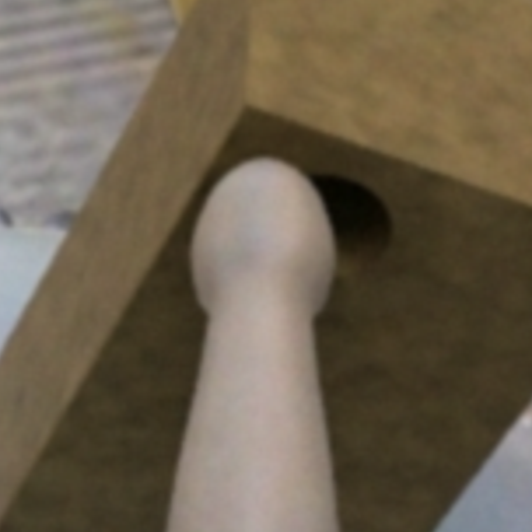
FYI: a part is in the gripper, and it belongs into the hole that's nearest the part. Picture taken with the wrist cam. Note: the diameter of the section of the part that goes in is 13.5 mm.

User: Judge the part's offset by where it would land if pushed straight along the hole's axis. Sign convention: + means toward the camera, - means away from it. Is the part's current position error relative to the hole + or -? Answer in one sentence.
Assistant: The error is +.
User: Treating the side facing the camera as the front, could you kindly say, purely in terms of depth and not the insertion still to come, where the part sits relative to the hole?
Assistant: In front of it
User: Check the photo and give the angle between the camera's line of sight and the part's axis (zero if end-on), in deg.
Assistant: 43°
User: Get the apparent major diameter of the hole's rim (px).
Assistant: 143 px
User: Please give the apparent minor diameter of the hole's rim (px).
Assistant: 104 px
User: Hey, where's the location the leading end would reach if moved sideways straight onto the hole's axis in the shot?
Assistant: (320, 233)
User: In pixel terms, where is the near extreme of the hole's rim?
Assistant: (322, 174)
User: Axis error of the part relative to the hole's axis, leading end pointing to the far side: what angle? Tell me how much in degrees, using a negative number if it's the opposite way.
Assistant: 0
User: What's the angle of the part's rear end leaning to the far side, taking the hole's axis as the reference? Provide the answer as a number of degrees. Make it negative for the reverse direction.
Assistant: 0
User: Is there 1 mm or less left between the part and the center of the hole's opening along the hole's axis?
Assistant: yes
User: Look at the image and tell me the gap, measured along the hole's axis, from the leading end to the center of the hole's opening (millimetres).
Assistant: 0.7 mm
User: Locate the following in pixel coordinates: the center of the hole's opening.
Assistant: (320, 228)
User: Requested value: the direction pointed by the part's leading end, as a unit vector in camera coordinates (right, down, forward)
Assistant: [-0.01, -0.64, 0.77]
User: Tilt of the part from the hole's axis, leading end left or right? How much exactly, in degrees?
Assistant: 0°
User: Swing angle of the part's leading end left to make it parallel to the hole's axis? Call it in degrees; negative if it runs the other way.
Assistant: 0
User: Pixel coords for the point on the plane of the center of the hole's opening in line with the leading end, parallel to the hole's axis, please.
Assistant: (266, 172)
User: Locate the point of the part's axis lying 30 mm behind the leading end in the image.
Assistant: (257, 407)
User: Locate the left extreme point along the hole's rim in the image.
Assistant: (248, 225)
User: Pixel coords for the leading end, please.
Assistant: (266, 177)
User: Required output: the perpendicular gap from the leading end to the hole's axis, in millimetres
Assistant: 9.1 mm
